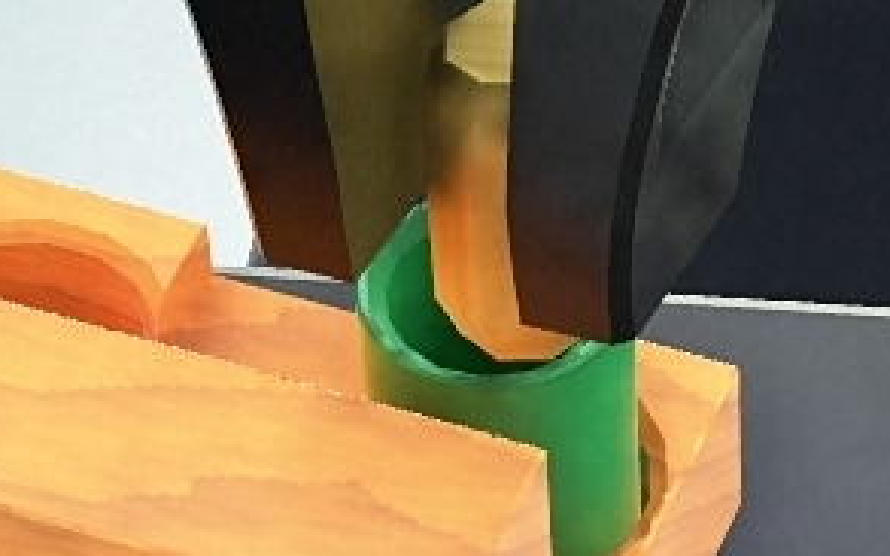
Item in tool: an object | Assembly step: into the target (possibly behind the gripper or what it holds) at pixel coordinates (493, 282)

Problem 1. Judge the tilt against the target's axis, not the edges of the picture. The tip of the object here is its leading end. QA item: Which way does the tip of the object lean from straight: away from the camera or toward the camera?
The tip leans 4° toward the camera.
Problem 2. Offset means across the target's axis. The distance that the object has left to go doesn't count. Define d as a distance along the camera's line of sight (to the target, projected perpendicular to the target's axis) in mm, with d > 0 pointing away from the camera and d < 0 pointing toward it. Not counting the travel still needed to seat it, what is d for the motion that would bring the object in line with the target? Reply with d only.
5.7
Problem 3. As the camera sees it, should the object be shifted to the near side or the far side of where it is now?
the far side
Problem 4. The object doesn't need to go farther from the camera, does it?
Yes, it does.
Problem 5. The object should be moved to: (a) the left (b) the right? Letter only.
a
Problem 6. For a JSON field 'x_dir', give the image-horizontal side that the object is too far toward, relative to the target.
right
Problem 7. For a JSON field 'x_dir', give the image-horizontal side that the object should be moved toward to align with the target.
left
